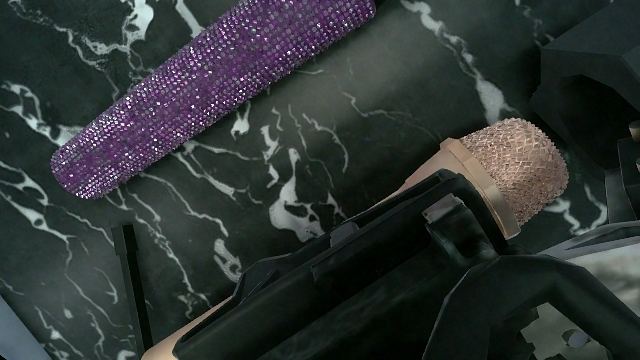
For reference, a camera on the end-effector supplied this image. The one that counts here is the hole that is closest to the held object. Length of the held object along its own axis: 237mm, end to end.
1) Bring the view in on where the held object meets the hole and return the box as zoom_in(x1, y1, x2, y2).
zoom_in(380, 0, 640, 260)
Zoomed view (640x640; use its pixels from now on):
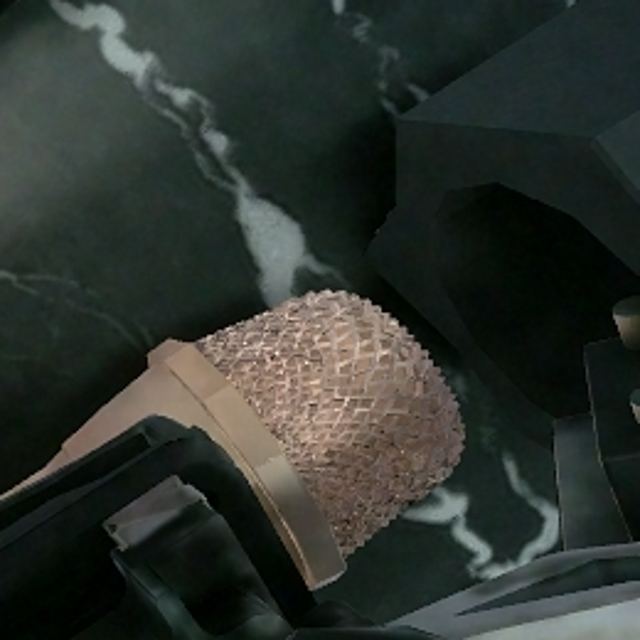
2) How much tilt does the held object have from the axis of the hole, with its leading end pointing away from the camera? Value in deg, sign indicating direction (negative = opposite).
0
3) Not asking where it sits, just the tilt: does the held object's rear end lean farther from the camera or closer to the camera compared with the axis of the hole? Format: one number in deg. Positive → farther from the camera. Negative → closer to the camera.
0
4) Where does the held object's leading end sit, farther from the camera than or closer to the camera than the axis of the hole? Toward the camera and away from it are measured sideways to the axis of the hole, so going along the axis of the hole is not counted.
farther
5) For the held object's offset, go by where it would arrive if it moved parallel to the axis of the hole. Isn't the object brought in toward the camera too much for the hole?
No
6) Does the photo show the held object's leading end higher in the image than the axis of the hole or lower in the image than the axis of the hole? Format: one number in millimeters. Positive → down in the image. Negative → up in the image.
-5.7
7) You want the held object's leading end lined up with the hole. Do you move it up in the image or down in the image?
down
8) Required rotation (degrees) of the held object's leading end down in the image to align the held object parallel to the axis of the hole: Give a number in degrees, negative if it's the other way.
0
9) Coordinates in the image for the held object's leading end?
[405, 364]
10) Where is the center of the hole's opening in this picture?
[548, 321]
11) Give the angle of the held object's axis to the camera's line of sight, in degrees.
71°
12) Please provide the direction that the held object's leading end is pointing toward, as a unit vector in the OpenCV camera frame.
[0.82, -0.54, -0.19]
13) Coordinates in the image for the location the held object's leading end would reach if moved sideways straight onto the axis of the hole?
[444, 381]
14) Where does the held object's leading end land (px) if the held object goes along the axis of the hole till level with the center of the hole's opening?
[501, 308]
